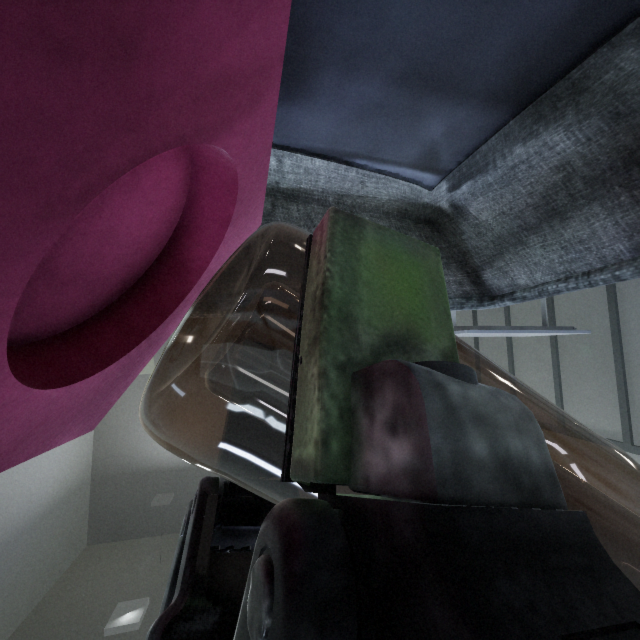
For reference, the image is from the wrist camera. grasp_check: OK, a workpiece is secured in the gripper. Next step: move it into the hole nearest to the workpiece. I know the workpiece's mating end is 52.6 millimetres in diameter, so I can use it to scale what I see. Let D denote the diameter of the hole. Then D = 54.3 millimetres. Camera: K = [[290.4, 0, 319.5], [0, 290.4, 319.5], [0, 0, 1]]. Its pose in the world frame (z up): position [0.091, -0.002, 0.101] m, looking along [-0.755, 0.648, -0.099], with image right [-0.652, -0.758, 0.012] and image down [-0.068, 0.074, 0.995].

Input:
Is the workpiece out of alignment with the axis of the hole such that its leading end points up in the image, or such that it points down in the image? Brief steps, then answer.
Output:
Leading end at (211, 313)
50 mm back along its center line: (393, 423)
If it were straight, that would be at (389, 433)
The difference has a component of 10.4 px up in the image
At about 4.19 px/mm, that's 10.4 / 4.19 = 2.5 mm
Its back end leans asin(2.5 / 50) = 3° that way, so its leading end points down in the image
So: Down

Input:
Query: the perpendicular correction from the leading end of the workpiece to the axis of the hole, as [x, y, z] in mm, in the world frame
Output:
[1.5, -2.4, -0.3]

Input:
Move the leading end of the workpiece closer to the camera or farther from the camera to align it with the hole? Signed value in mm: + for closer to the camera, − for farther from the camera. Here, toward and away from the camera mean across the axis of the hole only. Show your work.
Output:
Leading end at (211, 313), hole at (157, 273)
Gap along the axis ≈ 12.8 mm
Pushed straight in, it lands at (160, 278)
Its miss has a component of 5.4 px farther from the camera
Scale that way ≈ 1.92 px/mm
Offset = 5.4 / 1.92 = 2.8 mm
So: 2.8

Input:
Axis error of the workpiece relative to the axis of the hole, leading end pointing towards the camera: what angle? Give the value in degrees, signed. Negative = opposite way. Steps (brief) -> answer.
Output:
If it were straight, the workpiece would be seen about 80° from end-on
It's seen about 81° from end-on
Its back end leans 81 - 80 = 1° farther from the camera, so its leading end points closer to the camera
So: 1

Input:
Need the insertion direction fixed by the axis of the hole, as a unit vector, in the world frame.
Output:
[0.66, 0.48, -0.57]

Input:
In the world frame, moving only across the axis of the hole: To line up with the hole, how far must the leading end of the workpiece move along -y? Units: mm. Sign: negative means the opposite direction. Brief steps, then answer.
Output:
Move down in the image ≈ -0.5 mm, along [0.44, 0.36, 0.82]
Move farther from the camera ≈ -2.8 mm, along [-0.60, 0.80, -0.02]
y: -0.5 × 0.36 + -2.8 × 0.8 = -2.4 mm
So: 2.4

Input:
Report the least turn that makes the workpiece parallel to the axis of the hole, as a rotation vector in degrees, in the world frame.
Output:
[-1, 3, 1]
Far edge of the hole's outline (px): (188, 294)
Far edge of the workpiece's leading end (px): (222, 320)
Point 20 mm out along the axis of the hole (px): (240, 329)
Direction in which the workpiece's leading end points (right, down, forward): [-0.83, -0.54, -0.16]
